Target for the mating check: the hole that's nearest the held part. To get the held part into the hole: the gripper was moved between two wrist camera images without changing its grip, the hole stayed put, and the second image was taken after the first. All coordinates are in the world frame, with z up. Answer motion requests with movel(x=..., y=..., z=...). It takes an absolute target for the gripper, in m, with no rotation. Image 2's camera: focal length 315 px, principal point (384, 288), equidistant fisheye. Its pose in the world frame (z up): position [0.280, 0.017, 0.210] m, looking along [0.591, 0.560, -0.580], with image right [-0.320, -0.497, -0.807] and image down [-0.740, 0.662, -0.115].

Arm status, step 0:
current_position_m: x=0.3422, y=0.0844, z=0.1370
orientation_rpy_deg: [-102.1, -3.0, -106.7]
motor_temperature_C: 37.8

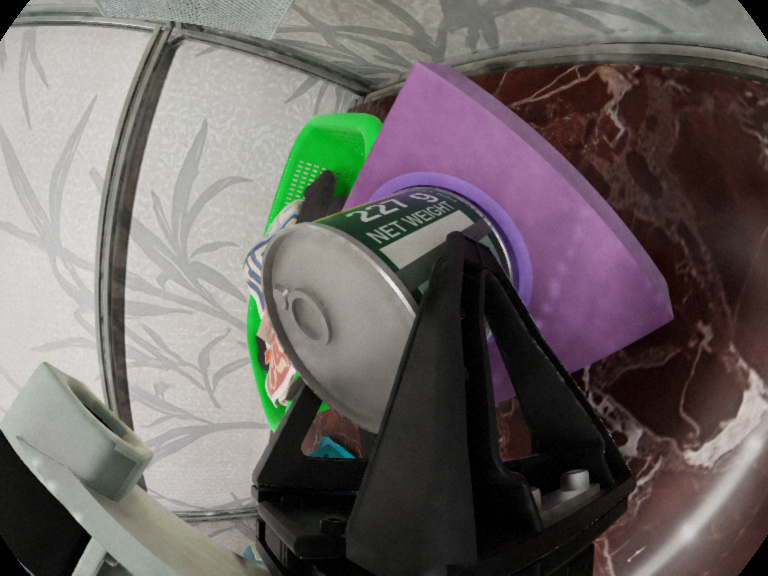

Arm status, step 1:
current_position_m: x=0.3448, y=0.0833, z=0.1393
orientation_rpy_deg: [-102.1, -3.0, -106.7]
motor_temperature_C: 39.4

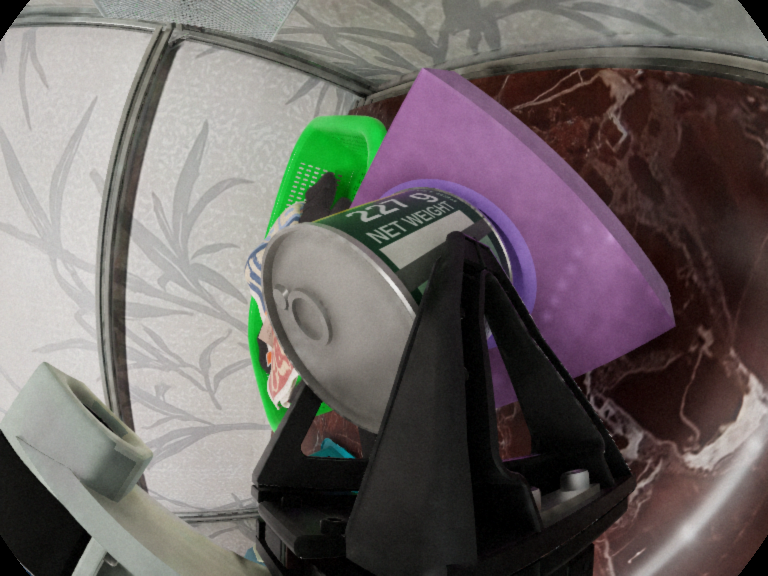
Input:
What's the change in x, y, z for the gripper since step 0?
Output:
x=0.0026, y=-0.0011, z=0.0023
